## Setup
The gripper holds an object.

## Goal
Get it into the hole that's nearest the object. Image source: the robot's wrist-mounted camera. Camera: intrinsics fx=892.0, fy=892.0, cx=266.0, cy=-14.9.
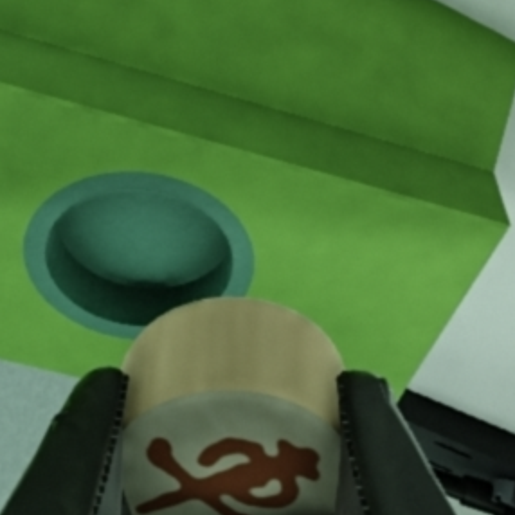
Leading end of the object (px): (233, 377)
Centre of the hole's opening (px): (139, 261)
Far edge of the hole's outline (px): (133, 325)
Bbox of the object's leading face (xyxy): [122, 291, 345, 454]
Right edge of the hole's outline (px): (232, 270)
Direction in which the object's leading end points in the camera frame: [0.00, -0.42, 0.91]
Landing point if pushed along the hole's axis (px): (242, 198)
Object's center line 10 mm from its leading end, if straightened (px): (229, 463)

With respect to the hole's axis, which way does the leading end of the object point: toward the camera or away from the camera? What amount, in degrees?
4.1° away

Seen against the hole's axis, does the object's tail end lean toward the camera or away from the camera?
Toward

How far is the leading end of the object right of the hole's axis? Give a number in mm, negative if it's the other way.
13.5

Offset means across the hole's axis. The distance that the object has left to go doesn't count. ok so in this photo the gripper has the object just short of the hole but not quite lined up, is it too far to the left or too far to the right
too far to the right

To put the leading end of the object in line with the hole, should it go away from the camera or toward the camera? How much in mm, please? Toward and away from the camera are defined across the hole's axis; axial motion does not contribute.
14.0 mm away

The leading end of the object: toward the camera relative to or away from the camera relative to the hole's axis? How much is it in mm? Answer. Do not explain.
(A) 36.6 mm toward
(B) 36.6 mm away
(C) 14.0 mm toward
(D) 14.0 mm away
C

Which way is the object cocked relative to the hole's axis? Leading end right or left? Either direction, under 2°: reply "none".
none
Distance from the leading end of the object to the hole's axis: 19.5 mm
